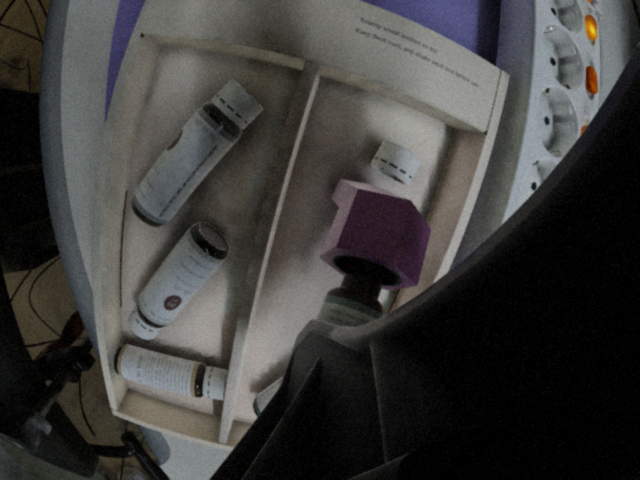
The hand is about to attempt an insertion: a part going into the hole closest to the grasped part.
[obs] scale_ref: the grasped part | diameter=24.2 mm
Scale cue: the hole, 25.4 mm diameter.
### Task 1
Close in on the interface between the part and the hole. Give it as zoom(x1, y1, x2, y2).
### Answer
zoom(300, 240, 410, 350)
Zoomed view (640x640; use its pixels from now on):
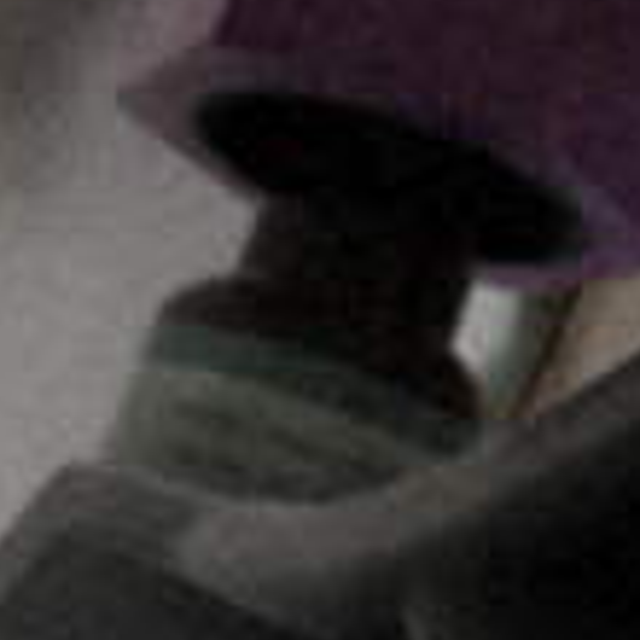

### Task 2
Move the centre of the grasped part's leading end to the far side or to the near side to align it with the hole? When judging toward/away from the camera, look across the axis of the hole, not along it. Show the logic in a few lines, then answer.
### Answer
Leading end at (364, 245), hole at (388, 185)
Gap along the axis ≈ 2.9 mm
Pushed straight in, it lands at (377, 208)
Its miss has a component of 24.7 px to the far side
Scale that way ≈ 4.3 px/mm
Offset = 24.7 / 4.3 = 5.7 mm
Answer: Near side

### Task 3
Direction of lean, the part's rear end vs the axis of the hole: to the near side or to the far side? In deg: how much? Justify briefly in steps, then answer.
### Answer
Leading end at (364, 245)
10 mm back along its center line: (316, 380)
If it were straight, that would be at (317, 380)
The difference has a component of 0.1 px to the near side
At about 2.67 px/mm, that's 0.1 / 2.67 = 0.0 mm
Its rear end leans asin(0.0 / 10) = 0° that way
Answer: 0°
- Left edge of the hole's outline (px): (207, 125)
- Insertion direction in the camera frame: [0.35, -0.87, 0.34]
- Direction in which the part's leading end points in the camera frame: [0.36, -0.87, 0.34]
